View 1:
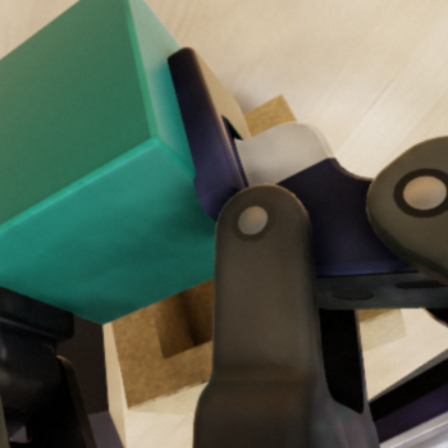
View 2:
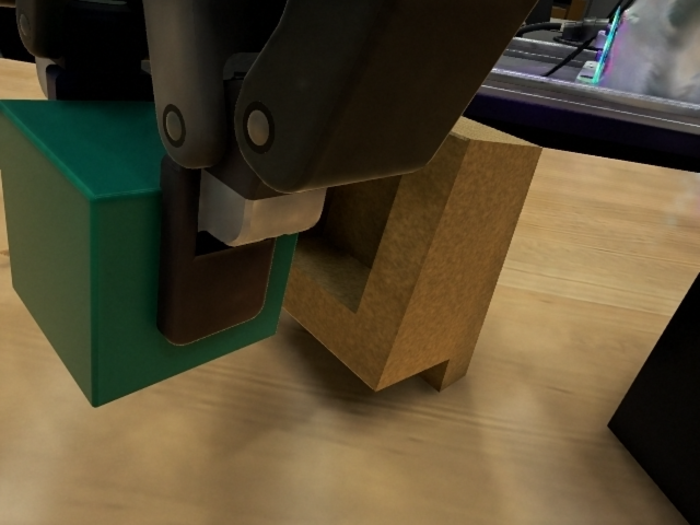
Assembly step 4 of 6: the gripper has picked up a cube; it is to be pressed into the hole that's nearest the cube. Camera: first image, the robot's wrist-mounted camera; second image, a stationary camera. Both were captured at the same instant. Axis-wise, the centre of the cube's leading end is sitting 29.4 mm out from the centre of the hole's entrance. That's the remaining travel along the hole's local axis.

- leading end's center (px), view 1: (165, 209)
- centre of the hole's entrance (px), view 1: (212, 252)
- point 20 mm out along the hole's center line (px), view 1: (184, 229)
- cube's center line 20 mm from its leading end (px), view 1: (117, 171)
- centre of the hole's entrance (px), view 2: (324, 206)
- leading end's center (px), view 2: (237, 217)
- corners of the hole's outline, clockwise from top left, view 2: (294, 102), (408, 156), (355, 315), (263, 241)
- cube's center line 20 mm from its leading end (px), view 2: (163, 231)
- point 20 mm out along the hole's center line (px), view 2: (268, 208)
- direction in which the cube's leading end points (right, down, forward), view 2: [0.68, -0.21, 0.71]
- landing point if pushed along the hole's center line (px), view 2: (323, 212)
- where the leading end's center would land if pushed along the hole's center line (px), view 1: (209, 246)
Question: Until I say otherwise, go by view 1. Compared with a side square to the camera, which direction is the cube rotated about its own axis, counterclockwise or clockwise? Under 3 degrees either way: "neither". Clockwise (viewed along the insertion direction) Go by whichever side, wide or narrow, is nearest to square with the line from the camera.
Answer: clockwise
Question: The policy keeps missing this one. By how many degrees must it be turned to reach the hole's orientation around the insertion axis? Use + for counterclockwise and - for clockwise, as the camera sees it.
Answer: 3°
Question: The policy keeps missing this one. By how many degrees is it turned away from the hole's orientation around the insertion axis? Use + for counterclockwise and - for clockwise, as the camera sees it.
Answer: -3°
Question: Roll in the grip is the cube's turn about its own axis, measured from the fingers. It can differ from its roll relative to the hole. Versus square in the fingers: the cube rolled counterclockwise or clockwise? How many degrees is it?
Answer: 1 degree clockwise
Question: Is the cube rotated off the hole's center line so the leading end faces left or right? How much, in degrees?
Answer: 5 degrees right
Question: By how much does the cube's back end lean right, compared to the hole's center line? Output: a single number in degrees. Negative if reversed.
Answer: -5
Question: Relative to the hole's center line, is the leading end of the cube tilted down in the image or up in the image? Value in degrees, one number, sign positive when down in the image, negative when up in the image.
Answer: 3
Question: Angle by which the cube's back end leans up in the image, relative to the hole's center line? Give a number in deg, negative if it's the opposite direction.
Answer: 3
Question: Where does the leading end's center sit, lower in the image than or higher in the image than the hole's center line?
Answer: higher
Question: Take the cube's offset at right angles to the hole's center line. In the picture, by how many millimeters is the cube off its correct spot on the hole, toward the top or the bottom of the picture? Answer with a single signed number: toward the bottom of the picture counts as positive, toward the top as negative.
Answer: -1.9 mm
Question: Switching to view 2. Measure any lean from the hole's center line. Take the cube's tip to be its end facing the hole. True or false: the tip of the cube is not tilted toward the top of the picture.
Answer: False
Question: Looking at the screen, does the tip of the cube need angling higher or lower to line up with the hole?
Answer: Lower
